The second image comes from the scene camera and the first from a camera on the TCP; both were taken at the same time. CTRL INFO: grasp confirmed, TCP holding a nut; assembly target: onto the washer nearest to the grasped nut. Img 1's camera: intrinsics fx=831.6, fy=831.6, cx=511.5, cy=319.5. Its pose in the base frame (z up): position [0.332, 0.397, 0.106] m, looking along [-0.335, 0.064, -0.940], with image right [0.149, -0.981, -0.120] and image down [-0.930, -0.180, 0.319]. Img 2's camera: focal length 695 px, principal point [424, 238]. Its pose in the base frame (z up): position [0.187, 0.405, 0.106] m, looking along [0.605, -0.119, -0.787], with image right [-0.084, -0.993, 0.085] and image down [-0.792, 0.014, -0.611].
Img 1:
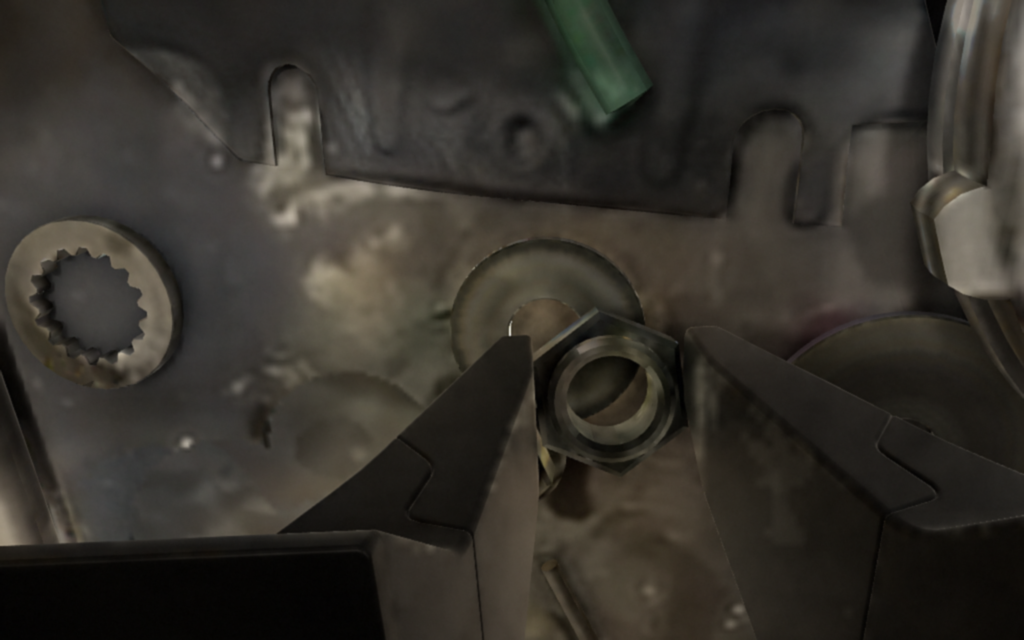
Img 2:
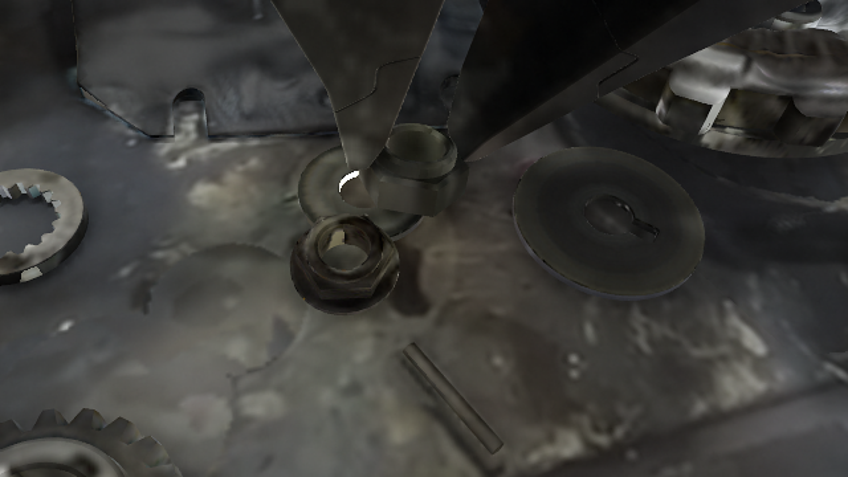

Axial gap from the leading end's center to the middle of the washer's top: 5.3 mm
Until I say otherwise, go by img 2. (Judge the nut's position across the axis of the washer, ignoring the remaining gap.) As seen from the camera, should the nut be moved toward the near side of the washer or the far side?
far
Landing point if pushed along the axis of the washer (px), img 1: [606, 371]
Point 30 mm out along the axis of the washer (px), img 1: [524, 424]
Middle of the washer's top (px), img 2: [364, 187]
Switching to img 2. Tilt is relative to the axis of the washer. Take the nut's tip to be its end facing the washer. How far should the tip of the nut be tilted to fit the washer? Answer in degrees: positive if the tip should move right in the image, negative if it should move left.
+2°
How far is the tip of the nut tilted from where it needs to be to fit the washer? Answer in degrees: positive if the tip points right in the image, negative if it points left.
-2°
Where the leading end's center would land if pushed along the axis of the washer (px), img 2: [409, 200]
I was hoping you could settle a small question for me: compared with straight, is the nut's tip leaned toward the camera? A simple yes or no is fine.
Yes
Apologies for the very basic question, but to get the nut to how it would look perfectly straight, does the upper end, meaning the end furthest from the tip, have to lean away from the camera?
No
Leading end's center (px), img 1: [605, 385]
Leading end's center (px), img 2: [411, 184]
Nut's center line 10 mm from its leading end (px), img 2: [416, 144]
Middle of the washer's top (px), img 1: [546, 335]
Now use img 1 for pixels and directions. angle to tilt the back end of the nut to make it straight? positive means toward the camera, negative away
-12°
